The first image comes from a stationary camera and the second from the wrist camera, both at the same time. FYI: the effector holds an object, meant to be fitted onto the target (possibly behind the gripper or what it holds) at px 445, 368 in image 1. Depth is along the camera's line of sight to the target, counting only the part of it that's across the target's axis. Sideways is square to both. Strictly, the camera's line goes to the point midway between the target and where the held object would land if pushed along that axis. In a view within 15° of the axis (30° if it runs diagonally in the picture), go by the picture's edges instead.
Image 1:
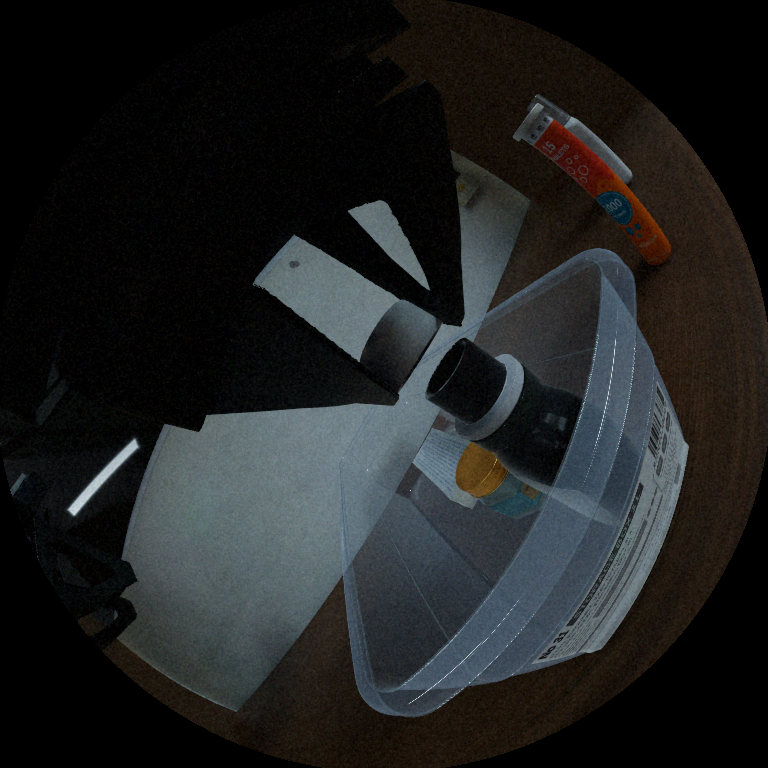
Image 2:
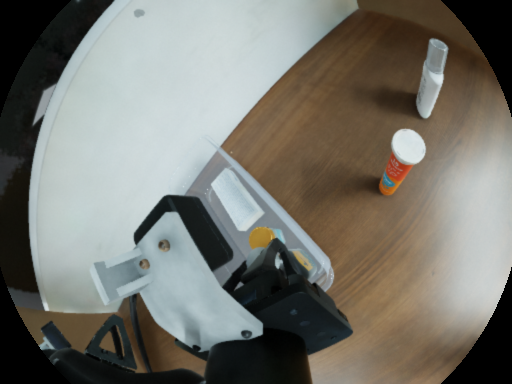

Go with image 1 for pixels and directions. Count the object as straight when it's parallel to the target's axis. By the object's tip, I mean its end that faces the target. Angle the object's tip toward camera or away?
away
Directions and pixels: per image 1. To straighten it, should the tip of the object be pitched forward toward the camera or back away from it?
The tip should be pitched back away from the camera.
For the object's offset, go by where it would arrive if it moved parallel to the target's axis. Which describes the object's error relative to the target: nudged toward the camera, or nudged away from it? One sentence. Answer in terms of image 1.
It's nudged away from the camera.
